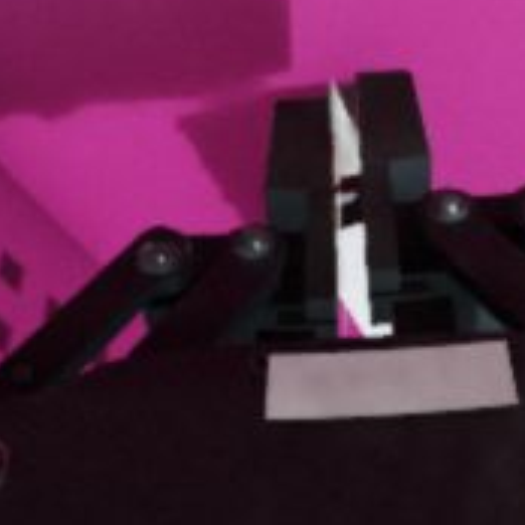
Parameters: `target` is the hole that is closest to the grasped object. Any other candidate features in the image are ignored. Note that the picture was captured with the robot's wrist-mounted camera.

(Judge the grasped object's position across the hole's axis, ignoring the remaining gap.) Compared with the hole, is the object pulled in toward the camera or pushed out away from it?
Pulled in
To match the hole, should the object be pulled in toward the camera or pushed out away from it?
Pushed out
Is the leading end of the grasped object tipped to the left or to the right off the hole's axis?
left
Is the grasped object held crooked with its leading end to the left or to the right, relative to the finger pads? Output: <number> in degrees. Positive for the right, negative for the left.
4
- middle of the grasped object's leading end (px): [348, 175]
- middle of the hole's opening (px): [340, 199]
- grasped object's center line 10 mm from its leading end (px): [338, 115]
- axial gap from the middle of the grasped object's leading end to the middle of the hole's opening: 5 mm
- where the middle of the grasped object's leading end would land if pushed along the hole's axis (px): [362, 199]
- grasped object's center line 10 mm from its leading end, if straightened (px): [320, 124]
